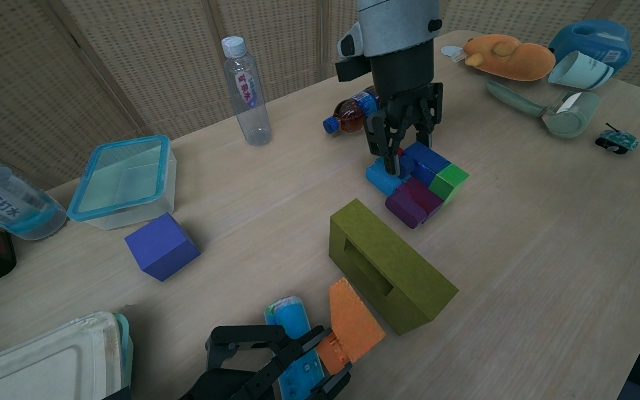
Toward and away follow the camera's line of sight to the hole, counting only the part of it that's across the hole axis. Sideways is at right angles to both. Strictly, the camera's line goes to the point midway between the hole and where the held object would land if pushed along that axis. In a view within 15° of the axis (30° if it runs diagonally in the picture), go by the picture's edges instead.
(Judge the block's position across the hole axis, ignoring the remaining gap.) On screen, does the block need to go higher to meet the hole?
Yes
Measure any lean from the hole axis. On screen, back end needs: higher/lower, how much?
Lower, 3°
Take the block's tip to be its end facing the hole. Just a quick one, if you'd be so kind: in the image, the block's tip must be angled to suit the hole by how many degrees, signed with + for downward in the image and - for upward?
-3°
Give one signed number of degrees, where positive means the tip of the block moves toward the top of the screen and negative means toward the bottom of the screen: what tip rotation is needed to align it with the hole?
3
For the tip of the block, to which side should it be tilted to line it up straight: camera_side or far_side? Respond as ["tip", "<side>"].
["tip", "far_side"]
